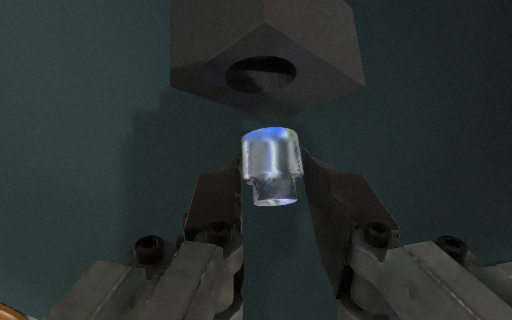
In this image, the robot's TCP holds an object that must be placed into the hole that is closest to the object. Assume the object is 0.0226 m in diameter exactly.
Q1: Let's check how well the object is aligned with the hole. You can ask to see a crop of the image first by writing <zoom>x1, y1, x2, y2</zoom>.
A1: <zoom>120, 0, 380, 260</zoom>
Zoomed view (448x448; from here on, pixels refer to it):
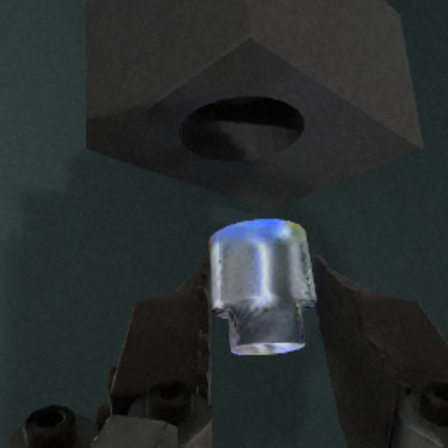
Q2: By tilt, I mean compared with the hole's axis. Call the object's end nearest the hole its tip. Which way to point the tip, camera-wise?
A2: Toward the camera.
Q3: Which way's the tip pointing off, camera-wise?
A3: Away from the camera.
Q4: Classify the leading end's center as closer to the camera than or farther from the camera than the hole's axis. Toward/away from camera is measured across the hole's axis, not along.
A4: farther
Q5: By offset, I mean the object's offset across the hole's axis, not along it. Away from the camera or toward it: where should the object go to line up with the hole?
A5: Toward it
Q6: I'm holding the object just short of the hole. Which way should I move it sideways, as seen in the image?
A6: Left.
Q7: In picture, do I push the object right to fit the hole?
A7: No
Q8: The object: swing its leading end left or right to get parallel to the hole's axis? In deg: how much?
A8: right, 1°
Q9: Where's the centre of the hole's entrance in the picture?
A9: (241, 132)
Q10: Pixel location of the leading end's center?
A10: (257, 235)
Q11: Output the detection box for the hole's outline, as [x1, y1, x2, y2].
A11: [179, 96, 304, 161]
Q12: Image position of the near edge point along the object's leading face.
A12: (255, 215)
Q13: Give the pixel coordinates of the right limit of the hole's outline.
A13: (305, 126)
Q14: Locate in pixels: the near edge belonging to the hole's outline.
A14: (238, 96)
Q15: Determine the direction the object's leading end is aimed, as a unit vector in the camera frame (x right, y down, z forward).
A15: [-0.08, -0.95, 0.31]
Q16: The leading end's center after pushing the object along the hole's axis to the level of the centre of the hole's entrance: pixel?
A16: (249, 151)
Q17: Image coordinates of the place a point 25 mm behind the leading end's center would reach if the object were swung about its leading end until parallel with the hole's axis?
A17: (266, 344)
